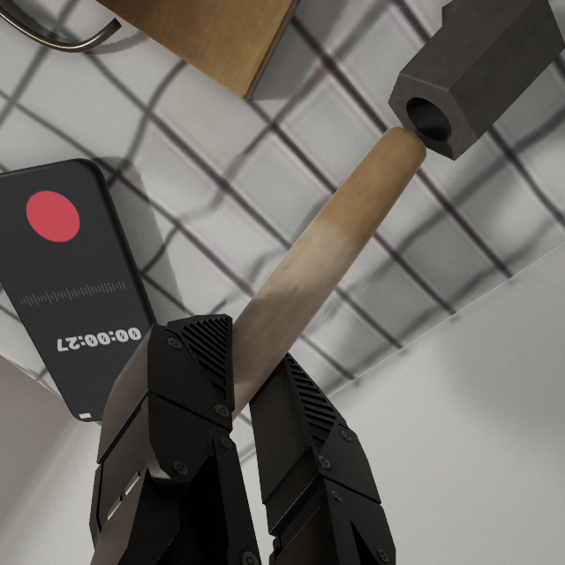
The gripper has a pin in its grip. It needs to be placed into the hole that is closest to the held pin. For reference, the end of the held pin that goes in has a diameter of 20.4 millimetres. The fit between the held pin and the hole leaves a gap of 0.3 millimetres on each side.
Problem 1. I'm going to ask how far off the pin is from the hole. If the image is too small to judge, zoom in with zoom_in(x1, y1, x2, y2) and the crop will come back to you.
zoom_in(260, 80, 510, 330)
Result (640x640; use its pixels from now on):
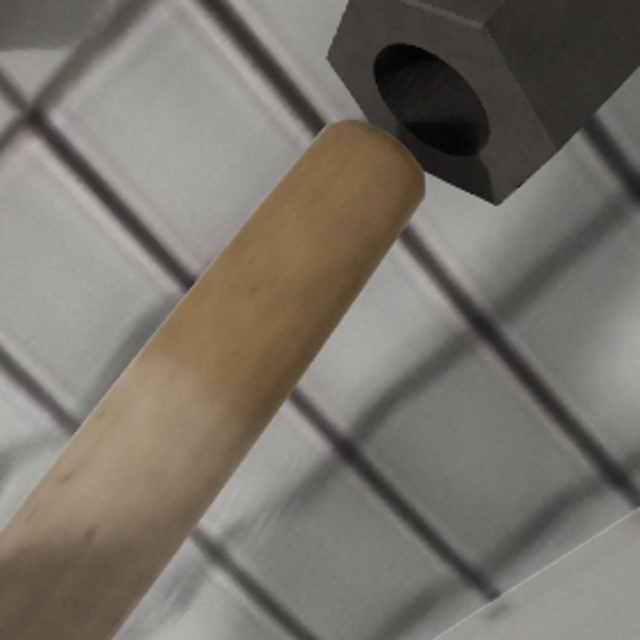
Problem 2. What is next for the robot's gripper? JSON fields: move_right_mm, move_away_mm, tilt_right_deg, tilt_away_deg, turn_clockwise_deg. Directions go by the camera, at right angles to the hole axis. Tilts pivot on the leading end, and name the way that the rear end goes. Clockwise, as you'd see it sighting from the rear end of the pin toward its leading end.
{"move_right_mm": 0.2, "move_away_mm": 0.0, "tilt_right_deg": -6, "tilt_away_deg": -8, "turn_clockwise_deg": 0}
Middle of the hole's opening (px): (429, 102)
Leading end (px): (387, 145)
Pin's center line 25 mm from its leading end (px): (280, 286)
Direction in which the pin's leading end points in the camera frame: [0.59, -0.79, -0.19]
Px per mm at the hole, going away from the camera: 3.6
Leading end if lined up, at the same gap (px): (388, 146)
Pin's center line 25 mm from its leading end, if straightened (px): (269, 270)
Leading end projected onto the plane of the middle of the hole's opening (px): (428, 101)
